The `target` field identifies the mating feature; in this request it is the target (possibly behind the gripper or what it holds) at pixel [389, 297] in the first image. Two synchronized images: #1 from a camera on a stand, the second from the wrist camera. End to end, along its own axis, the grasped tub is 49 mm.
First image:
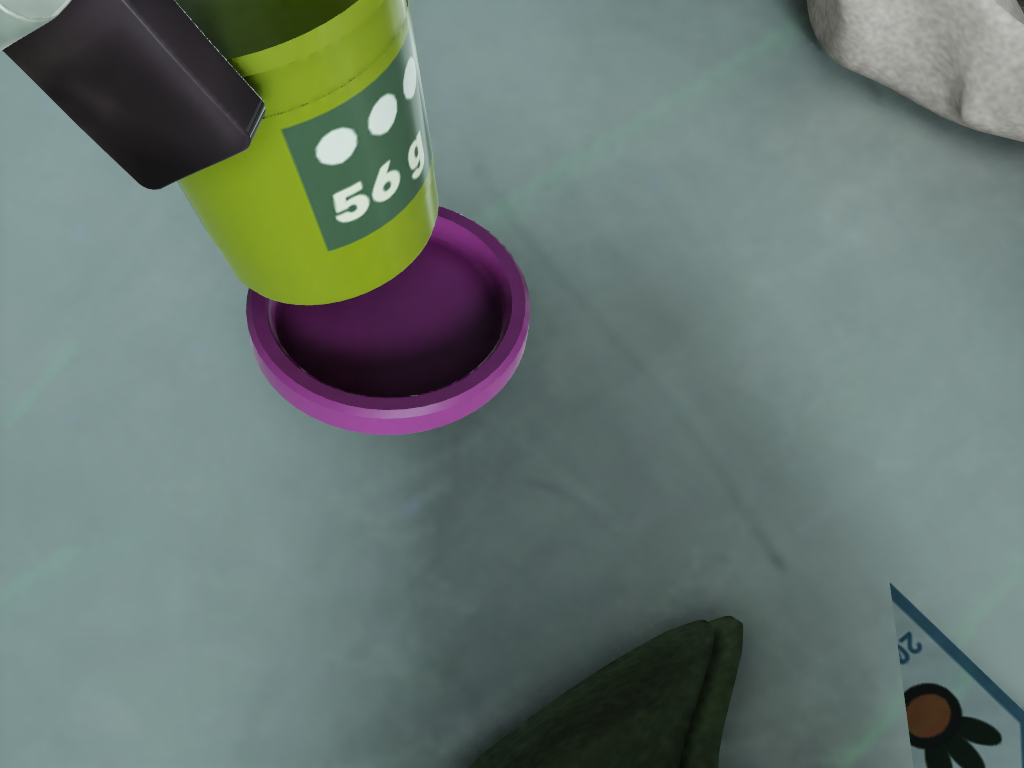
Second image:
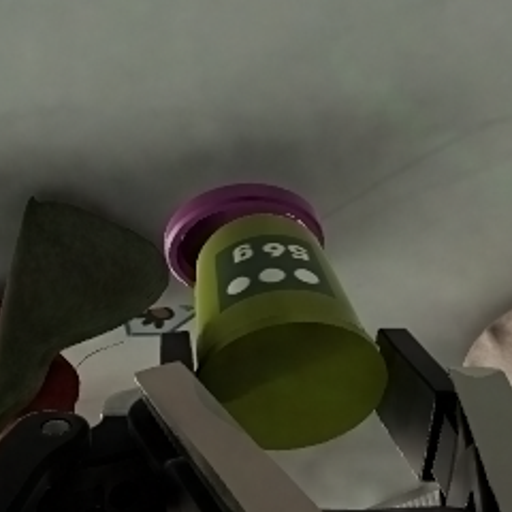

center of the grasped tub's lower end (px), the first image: (333, 227)
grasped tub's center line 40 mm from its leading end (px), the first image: (255, 26)
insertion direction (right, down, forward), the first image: [-0.08, 0.57, 0.82]
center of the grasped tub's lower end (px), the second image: (258, 265)
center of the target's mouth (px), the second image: (244, 254)
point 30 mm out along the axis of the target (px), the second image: (251, 335)
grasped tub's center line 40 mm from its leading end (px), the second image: (276, 364)
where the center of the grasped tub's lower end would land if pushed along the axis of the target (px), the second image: (255, 232)
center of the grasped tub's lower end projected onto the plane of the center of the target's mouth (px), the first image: (337, 274)

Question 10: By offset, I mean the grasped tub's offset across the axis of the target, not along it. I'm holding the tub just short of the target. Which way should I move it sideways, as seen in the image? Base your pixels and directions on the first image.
Right.

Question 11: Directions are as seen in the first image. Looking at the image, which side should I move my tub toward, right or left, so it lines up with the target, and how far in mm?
Right, 9.1 mm

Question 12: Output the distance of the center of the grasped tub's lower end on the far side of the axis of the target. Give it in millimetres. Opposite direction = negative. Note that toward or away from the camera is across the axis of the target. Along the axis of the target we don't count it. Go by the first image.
5.7

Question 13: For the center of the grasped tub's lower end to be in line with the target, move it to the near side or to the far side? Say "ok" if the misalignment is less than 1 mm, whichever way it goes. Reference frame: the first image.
near side

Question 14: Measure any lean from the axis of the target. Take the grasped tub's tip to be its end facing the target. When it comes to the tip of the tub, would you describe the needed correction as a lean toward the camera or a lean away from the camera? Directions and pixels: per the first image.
Away

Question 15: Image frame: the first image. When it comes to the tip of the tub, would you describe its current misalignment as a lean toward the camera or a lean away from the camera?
Toward

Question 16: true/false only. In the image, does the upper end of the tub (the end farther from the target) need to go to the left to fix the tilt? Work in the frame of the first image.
false

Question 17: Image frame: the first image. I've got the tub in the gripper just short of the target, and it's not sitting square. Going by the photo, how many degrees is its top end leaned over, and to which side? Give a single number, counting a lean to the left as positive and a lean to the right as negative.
13.1°

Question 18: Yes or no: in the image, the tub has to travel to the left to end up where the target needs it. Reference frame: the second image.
Yes

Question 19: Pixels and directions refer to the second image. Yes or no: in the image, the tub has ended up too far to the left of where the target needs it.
No
